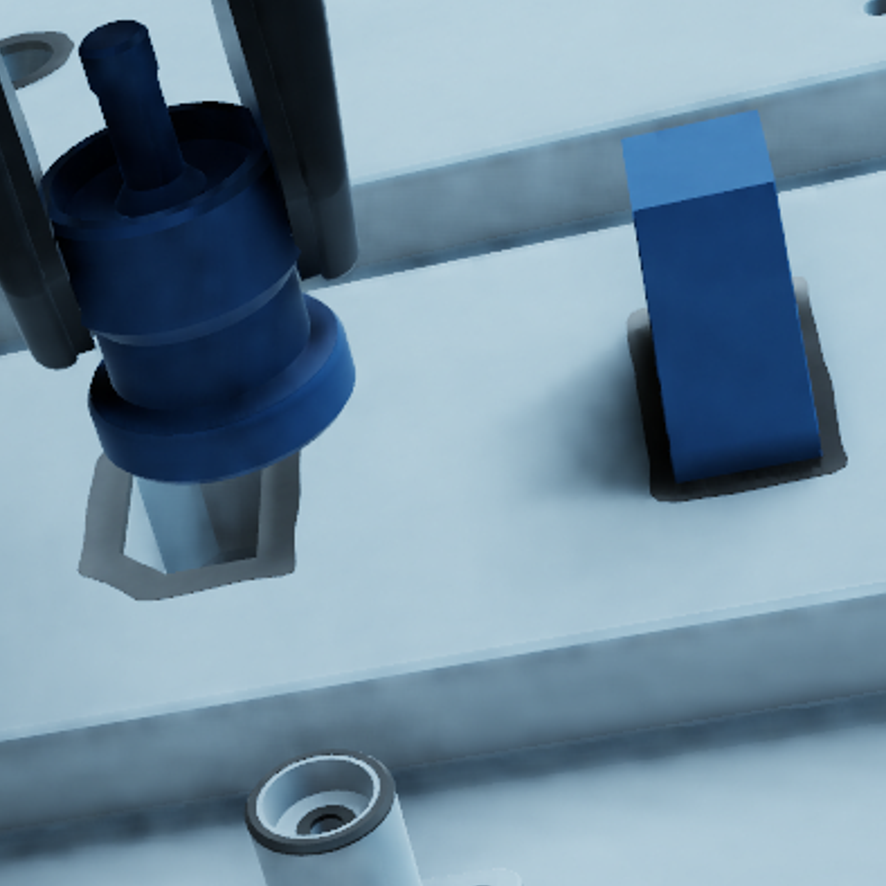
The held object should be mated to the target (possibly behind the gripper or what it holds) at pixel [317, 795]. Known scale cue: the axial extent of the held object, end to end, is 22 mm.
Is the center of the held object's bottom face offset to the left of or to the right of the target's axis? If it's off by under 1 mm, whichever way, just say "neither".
Right
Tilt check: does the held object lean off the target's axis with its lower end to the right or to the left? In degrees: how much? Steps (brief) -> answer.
Lower end at x=228, y=410
20 mm back along its center line: x=120, y=65
If it were straight, that would be at x=126, y=62
The difference has a component of 6.2 px to the left
At about 21.19 px/mm, that's 6.2 / 21.19 = 0.3 mm
Its back end leans asin(0.3 / 20) = 1° that way, so its lower end points to the right
=> Right, 1 deg
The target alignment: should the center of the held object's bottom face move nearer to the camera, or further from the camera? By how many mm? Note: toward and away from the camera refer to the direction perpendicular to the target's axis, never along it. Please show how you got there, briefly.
Lower end at x=228, y=410, target at x=317, y=795
Gap along the axis ≈ 21.4 mm
Pushed straight on, it lands at x=321, y=723
Its miss has a component of 68.1 px further from the camera
Scale that way ≈ 11.21 px/mm
Offset = 68.1 / 11.21 = 6.1 mm
=> Nearer, 6.1 mm
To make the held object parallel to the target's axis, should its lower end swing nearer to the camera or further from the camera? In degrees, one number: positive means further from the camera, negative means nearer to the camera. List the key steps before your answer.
Lower end at x=228, y=410
20 mm back along its center line: x=120, y=65
If it were straight, that would be at x=126, y=62
The difference has a component of 0.5 px nearer to the camera
At about 8.51 px/mm, that's 0.5 / 8.51 = 0.1 mm
Its back end leans asin(0.1 / 20) = 0° that way
=> 0
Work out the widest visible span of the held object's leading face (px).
265 px
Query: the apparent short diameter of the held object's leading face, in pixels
136 px
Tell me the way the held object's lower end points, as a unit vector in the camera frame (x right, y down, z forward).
[0.31, 0.75, 0.58]
